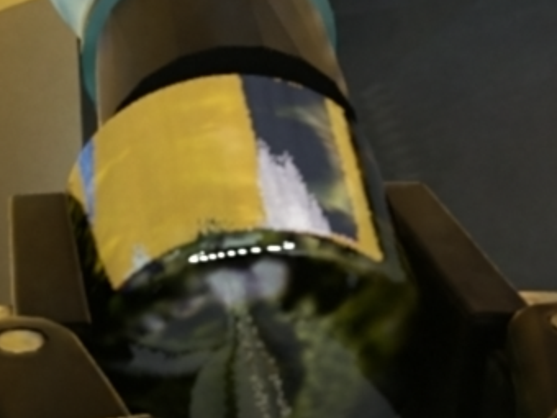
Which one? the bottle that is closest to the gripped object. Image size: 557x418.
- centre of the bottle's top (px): [230, 160]
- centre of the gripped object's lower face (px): [219, 199]
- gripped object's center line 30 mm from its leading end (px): [252, 378]
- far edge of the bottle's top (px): [250, 262]
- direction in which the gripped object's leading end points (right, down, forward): [0.01, -0.65, 0.76]
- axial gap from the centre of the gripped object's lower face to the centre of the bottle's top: 8 mm
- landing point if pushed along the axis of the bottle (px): [212, 165]
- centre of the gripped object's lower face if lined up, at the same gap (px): [237, 194]

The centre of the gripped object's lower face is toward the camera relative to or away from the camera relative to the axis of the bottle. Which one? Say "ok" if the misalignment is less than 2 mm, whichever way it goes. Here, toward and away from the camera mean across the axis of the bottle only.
ok

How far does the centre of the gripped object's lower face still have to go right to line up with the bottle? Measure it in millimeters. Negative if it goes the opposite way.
2

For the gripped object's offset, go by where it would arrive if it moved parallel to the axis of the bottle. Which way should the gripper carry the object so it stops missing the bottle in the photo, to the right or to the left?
It should carry it to the right.

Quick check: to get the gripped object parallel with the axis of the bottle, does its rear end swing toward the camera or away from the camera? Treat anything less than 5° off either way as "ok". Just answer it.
toward
